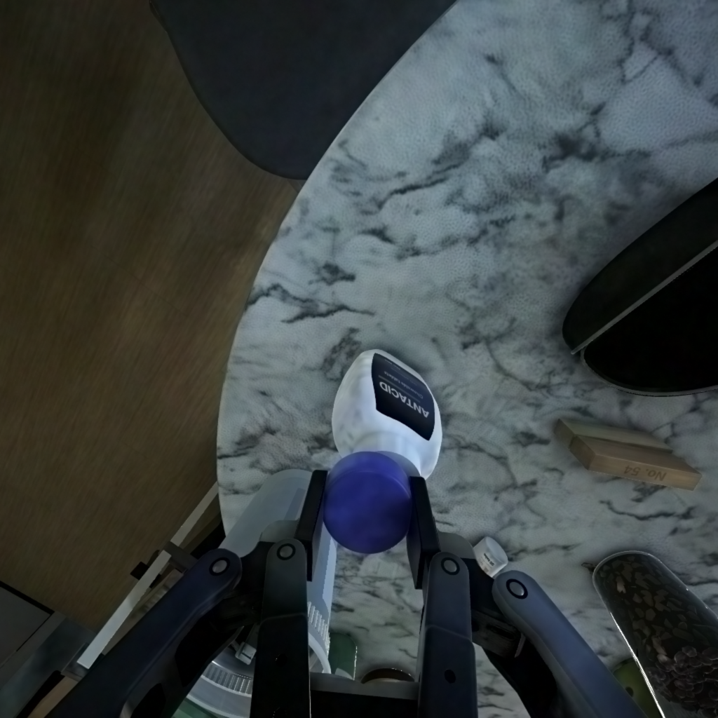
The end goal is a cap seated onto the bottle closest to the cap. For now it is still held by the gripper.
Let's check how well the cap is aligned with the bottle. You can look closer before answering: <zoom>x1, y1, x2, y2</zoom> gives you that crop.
<zoom>270, 410, 460, 600</zoom>
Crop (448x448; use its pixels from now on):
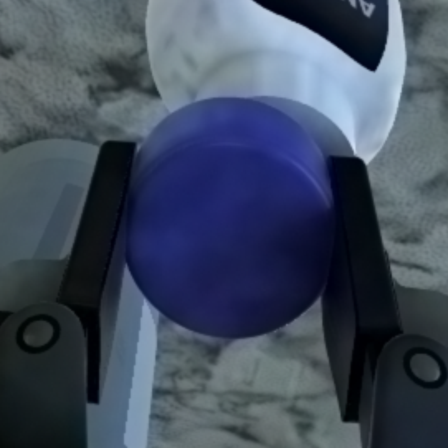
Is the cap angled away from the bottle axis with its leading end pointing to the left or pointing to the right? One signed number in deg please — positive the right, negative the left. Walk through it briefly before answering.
Leading end at (230, 192)
10 mm back along its center line: (229, 223)
If it were straight, that would be at (226, 232)
The difference has a component of 3.1 px to the right
At about 5.52 px/mm, that's 3.1 / 5.52 = 0.6 mm
Its rear end leans asin(0.6 / 10) = 3° that way, so its leading end points to the left
So: -3
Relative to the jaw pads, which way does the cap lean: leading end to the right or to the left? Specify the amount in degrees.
0°
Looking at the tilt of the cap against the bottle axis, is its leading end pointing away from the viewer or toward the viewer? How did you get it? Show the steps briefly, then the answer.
If it were straight, the cap would be seen about 41° from end-on
It's seen about 31° from end-on
Its rear end leans 41 - 31 = 10° toward the viewer, so its leading end points away from the viewer
So: away
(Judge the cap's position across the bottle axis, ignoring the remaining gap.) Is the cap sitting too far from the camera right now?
Yes
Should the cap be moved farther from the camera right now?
No
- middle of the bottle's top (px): (268, 173)
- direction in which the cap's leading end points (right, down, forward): [0.04, -0.14, 0.99]
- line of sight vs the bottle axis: 40°
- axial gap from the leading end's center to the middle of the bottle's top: 4.5 mm
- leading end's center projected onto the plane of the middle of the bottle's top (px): (232, 176)
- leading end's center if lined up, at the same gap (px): (268, 189)
